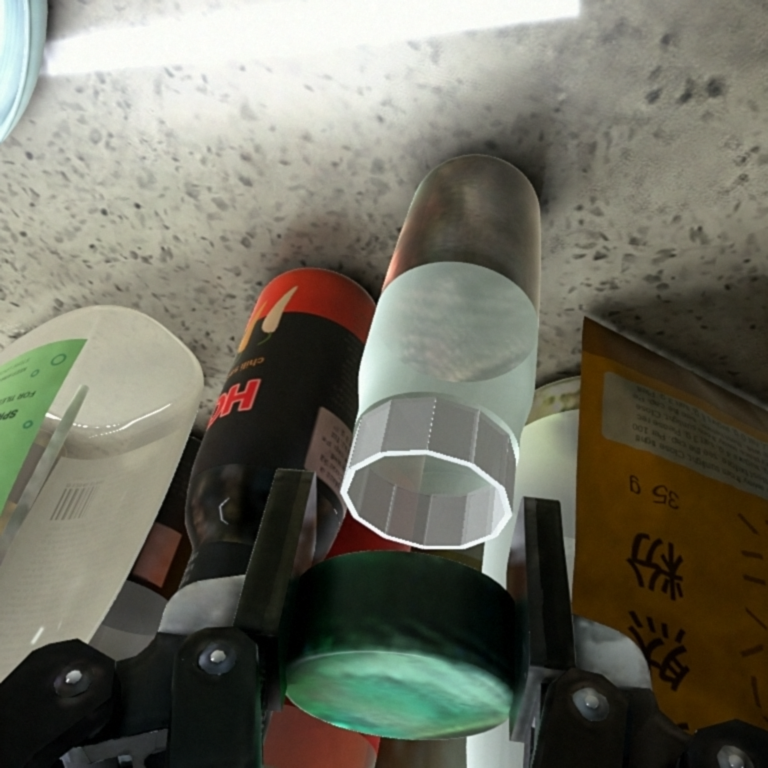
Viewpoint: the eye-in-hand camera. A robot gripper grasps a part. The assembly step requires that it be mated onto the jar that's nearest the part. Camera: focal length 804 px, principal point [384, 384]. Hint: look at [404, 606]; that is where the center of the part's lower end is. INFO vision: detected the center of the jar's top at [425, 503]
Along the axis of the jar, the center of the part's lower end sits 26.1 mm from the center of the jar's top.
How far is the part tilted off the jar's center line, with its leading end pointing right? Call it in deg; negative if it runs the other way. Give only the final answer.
-4

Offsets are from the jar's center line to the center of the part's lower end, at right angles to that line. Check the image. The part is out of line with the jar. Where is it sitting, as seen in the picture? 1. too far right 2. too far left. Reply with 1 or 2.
2

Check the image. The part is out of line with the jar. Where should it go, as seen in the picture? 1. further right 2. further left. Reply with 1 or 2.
1

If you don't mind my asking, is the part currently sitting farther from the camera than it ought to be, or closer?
closer

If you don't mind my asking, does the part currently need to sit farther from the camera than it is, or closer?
farther

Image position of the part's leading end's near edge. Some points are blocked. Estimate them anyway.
[414, 548]

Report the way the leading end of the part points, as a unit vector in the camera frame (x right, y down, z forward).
[0.10, -0.74, 0.66]

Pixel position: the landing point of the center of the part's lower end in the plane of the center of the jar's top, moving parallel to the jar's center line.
[424, 490]

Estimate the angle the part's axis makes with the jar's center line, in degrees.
4°
